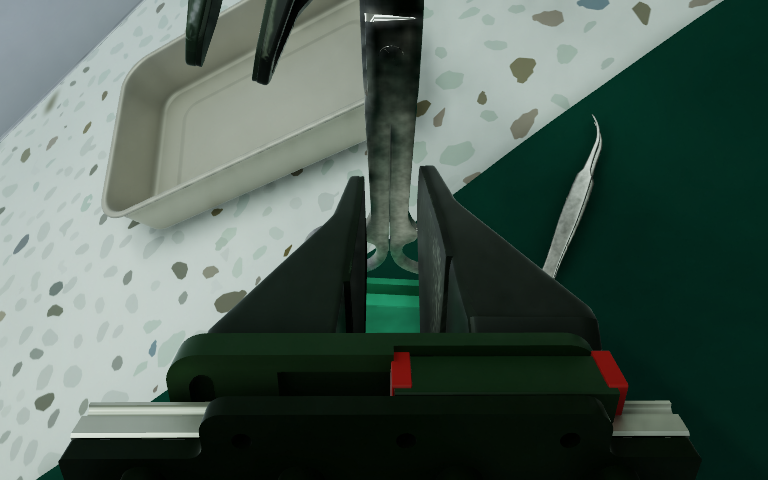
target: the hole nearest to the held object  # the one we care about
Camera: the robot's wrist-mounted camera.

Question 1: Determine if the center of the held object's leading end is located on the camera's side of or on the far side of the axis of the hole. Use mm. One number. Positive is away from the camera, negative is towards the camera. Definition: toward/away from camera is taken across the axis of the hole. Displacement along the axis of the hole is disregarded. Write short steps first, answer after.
Leading end at (389, 272), hole at (394, 289)
Gap along the axis ≈ 7.4 mm
Pushed straight in, it lands at (388, 286)
Its miss has a component of 3.0 px away from the camera
Scale that way ≈ 2.23 px/mm
Offset = 3.0 / 2.23 = 1.3 mm
Answer: 1.3
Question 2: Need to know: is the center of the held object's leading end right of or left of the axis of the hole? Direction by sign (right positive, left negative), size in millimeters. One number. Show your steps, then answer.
Leading end at (389, 272), hole at (394, 289)
Gap along the axis ≈ 7.4 mm
Pushed straight in, it lands at (388, 286)
Its miss has a component of 6.9 px left
Scale that way ≈ 2.88 px/mm
Offset = 6.9 / 2.88 = 2.4 mm
Answer: -2.4
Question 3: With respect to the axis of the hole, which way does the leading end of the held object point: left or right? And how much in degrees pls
right, 2 deg
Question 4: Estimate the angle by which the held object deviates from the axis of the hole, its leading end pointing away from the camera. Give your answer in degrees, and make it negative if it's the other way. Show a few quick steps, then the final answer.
Leading end at (389, 272)
50 mm back along its center line: (389, 178)
If it were straight, that would be at (400, 154)
The difference has a component of 22.3 px towards the camera
At about 2.31 px/mm, that's 22.3 / 2.31 = 9.7 mm
Its rear end leans asin(9.7 / 50) = 11° that way, so its leading end points away from the camera
Answer: 11
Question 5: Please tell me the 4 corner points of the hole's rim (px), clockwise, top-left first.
(315, 280), (473, 288), (474, 298), (313, 290)
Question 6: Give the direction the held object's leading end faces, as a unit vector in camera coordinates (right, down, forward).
[0.01, 0.55, 0.84]
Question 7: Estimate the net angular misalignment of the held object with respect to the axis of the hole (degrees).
11 deg
